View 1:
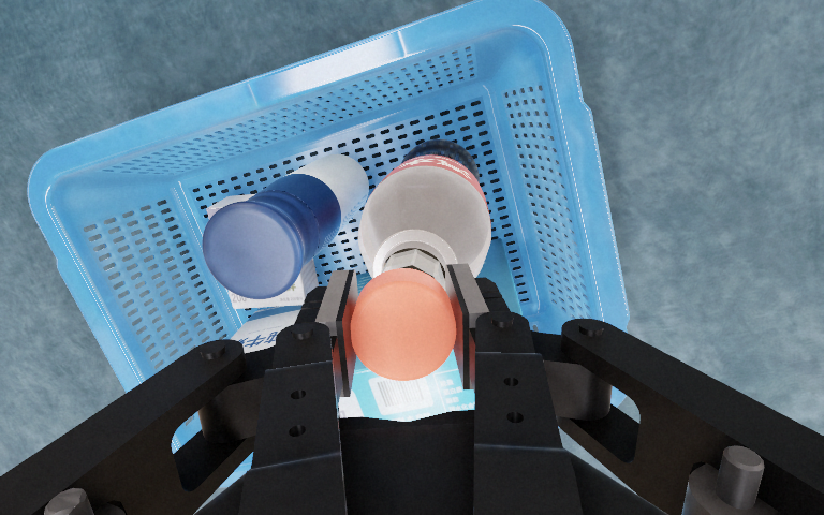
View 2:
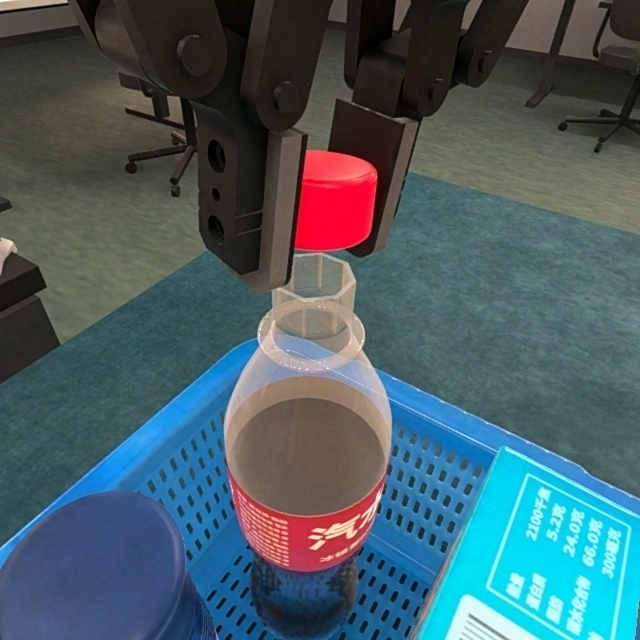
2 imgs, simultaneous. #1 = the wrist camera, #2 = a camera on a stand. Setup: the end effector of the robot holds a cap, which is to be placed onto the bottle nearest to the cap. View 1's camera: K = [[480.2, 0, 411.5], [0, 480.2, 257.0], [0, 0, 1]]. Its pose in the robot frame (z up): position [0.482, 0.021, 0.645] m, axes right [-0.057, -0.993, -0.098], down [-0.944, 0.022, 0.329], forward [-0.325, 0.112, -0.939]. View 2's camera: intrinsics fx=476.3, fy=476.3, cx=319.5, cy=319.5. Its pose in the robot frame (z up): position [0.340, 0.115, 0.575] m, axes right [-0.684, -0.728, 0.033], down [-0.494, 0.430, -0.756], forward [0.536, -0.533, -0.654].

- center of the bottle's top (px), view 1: [408, 294]
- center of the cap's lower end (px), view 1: [403, 313]
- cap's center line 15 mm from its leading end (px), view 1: [403, 332]
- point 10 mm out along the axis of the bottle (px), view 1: [405, 307]
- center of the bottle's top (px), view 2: [313, 275]
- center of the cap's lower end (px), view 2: [313, 229]
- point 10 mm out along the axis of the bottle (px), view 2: [313, 244]
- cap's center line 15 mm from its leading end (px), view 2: [316, 170]
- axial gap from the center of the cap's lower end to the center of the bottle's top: 14.4 mm
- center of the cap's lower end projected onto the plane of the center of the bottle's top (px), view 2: [312, 275]
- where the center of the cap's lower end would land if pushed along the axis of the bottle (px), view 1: [408, 294]

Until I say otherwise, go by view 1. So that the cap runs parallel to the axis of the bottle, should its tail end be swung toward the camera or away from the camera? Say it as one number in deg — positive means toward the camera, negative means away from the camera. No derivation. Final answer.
-7

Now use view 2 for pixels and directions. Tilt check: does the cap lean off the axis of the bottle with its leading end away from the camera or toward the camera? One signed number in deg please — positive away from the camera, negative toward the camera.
-8

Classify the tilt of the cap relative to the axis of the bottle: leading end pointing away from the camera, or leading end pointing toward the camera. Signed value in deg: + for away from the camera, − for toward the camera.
-8
